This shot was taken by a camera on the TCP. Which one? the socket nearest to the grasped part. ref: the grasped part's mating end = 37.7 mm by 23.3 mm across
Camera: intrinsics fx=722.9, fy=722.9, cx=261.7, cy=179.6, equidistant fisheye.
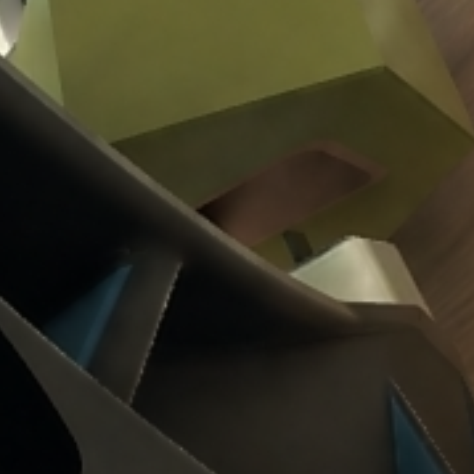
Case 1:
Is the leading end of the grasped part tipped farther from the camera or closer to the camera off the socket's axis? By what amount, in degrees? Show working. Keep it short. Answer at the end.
If it were straight, the grasped part would be seen about 72° from end-on
It's seen about 71° from end-on
Its rear end leans 72 - 71 = 1° closer to the camera, so its leading end points farther from the camera
Final answer: Farther, 1°
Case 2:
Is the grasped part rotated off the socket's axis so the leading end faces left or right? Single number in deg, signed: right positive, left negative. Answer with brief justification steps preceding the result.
Leading end at (265, 251)
10 mm back along its center line: (289, 301)
If it were straight, that would be at (281, 304)
The difference has a component of 8.6 px right
At about 5.84 px/mm, that's 8.6 / 5.84 = 1.5 mm
Its rear end leans asin(1.5 / 10) = 9° that way, so its leading end points left
Final answer: -9
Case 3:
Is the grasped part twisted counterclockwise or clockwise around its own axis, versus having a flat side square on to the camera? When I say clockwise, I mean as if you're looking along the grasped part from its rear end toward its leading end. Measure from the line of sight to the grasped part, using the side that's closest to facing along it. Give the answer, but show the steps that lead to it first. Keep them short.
Across its leading end, its midline runs from (236, 271) to (295, 230)
Square to the camera, that would run from (229, 268) to (301, 234)
So it's rolled about 28° counterclockwise
Final answer: Counterclockwise
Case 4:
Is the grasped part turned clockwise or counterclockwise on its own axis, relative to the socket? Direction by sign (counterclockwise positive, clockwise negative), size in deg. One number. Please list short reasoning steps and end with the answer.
Across its leading end, its midline runs from (236, 271) to (295, 230)
Matched to the socket, that would run from (236, 271) to (296, 230)
So it's rolled about 1° counterclockwise
Final answer: 1
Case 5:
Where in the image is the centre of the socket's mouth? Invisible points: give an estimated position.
(256, 211)
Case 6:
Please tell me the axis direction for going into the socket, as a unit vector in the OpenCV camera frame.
[-0.26, -0.88, 0.40]
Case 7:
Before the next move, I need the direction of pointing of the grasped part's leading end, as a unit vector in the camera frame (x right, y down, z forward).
[-0.40, -0.82, 0.41]
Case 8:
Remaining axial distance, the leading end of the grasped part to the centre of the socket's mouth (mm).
7.7 mm
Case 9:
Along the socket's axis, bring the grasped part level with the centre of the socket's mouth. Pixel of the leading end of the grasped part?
(254, 211)
